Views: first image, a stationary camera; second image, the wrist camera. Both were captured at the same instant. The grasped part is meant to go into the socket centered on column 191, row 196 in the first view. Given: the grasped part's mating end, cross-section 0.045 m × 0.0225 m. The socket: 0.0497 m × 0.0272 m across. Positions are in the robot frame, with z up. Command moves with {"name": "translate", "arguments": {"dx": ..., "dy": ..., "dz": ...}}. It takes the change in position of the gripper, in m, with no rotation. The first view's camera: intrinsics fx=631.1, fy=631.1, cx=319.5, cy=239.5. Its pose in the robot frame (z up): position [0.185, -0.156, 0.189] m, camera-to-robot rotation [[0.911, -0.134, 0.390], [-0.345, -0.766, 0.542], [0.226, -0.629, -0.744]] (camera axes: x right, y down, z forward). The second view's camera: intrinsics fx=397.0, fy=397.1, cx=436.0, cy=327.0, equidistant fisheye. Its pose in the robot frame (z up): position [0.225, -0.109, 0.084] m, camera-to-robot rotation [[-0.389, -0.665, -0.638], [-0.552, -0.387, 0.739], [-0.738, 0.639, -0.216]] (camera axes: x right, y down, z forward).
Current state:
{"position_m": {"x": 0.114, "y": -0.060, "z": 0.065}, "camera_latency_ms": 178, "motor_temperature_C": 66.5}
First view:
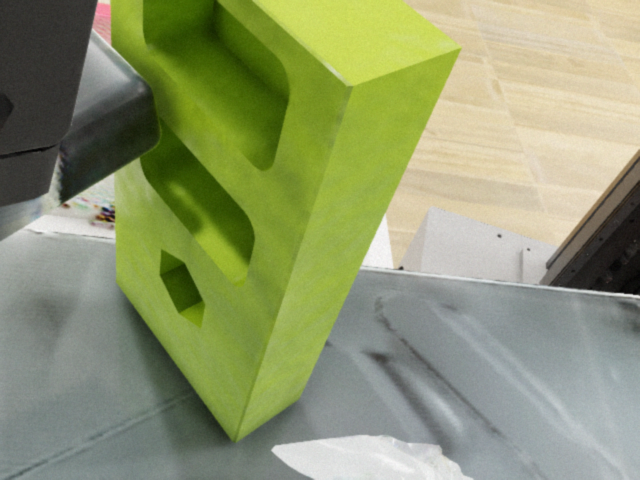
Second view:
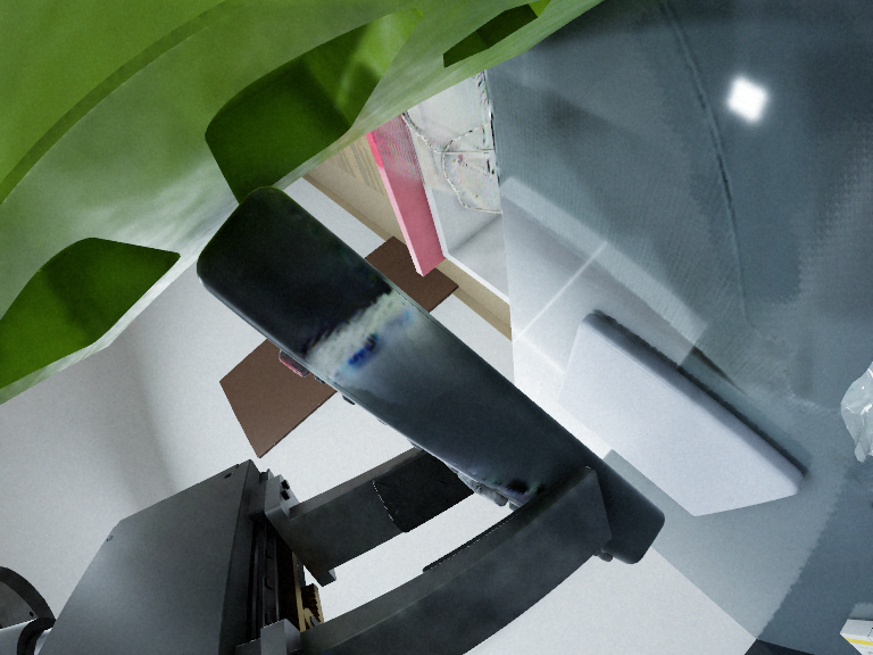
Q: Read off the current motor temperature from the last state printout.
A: 66.5 C
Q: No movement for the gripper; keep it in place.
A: {"name": "translate", "arguments": {"dx": 0.000, "dy": 0.000, "dz": 0.000}}
